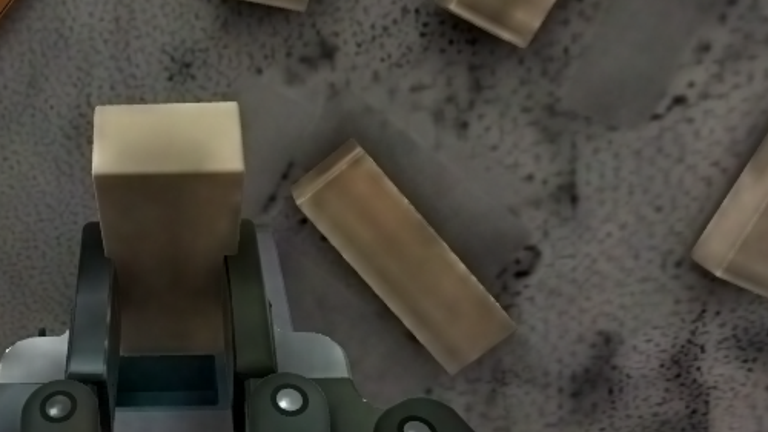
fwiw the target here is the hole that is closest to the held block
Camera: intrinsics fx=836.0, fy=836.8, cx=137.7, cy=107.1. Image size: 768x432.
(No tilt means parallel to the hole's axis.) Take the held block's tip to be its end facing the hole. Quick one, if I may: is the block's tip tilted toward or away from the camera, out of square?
Away
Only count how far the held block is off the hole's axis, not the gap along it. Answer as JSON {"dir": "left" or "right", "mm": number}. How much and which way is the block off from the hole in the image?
{"dir": "right", "mm": 3.0}
